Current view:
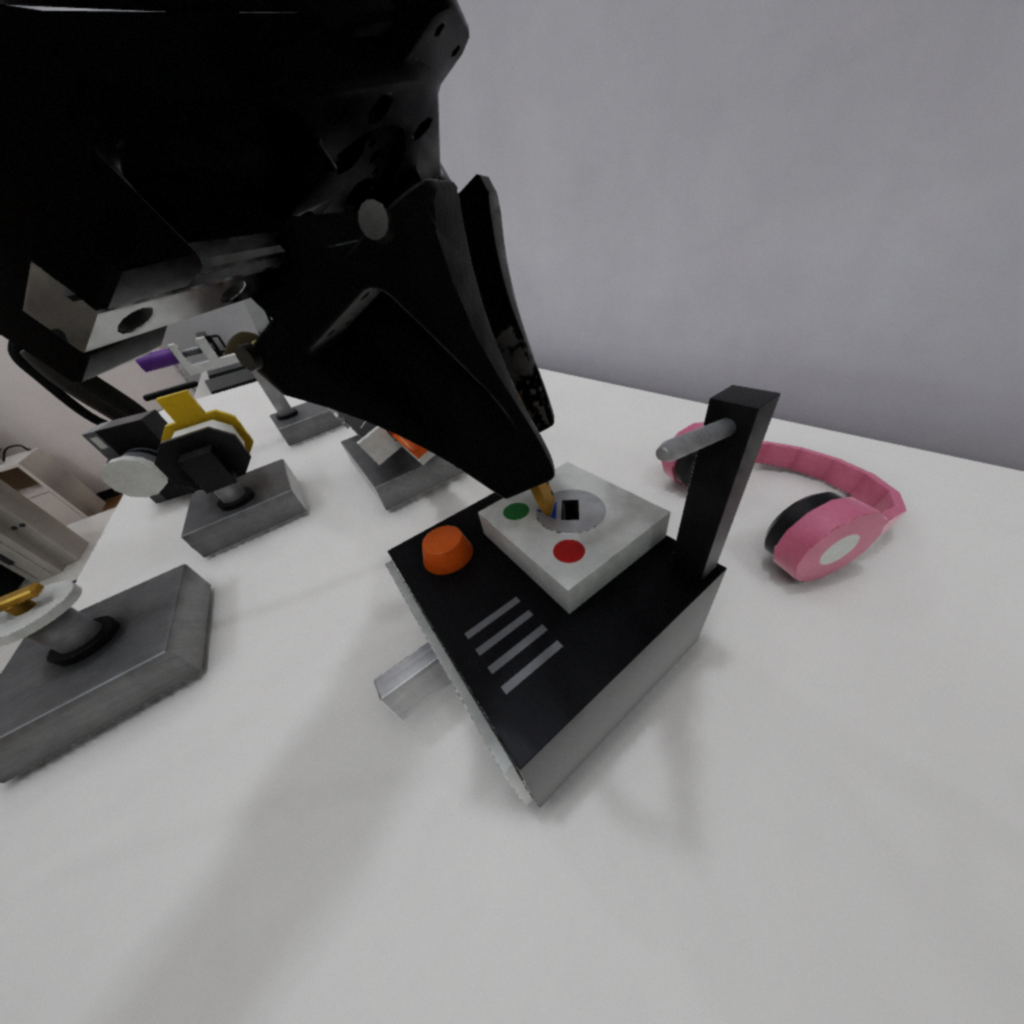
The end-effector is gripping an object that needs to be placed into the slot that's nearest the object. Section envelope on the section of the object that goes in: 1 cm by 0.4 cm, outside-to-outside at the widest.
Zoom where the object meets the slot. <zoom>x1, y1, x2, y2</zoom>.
<zoom>490, 460, 590, 560</zoom>
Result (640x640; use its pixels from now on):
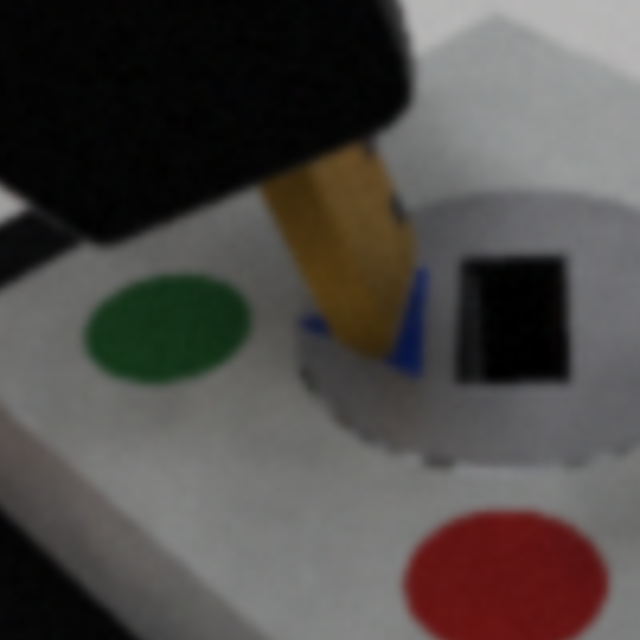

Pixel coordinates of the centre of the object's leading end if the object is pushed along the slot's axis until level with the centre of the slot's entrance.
[392, 330]

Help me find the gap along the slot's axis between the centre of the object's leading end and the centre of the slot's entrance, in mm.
1.1

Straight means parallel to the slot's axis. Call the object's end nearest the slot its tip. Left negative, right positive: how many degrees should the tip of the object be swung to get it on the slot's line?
-15.6°

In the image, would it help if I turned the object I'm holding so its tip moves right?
No

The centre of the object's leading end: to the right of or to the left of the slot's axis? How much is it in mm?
8.1 mm left

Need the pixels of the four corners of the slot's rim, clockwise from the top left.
[469, 264], [557, 261], [559, 375], [465, 377]

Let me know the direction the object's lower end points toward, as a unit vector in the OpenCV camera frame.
[0.41, 0.71, 0.57]

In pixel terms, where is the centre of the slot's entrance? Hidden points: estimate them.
[512, 317]

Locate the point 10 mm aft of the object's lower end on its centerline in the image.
[338, 209]

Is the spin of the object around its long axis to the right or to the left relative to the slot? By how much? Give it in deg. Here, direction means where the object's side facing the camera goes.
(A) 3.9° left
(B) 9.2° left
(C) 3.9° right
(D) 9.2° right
B

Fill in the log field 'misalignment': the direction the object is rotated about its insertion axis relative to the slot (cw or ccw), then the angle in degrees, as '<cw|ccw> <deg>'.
cw 9.2

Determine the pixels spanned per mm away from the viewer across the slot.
9.4

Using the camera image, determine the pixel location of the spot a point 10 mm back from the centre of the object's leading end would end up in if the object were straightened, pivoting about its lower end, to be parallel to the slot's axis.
[379, 200]

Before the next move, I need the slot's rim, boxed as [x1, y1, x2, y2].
[465, 261, 559, 377]

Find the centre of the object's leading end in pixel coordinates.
[391, 318]
